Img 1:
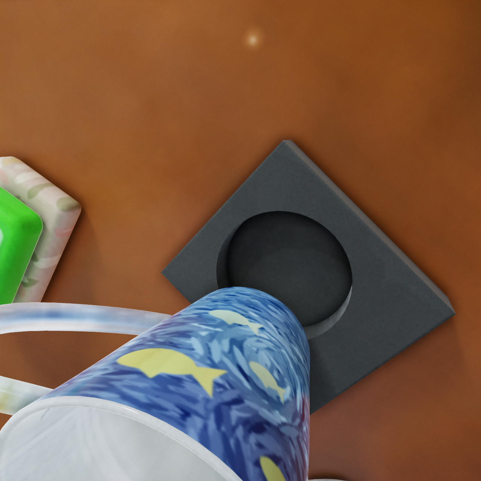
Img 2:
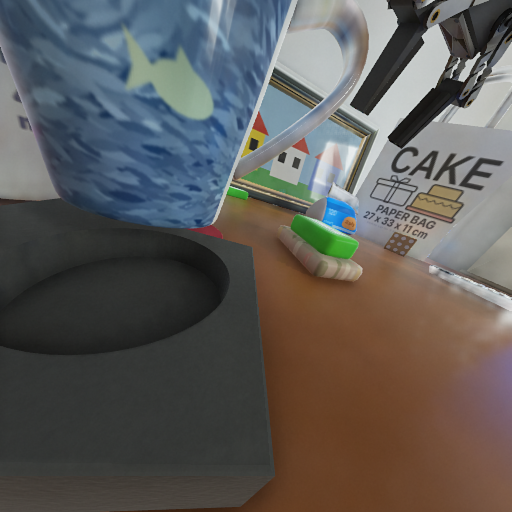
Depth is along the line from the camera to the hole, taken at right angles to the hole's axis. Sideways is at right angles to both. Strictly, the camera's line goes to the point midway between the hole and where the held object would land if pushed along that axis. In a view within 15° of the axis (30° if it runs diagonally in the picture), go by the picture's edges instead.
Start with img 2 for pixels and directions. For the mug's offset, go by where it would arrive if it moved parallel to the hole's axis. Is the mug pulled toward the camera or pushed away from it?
pushed
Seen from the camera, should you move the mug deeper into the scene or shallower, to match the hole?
Shallower
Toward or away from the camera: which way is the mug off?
Away from the camera
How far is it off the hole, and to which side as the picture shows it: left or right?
4.0 mm to the right
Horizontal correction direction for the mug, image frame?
left
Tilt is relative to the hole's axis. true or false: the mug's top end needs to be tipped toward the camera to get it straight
true
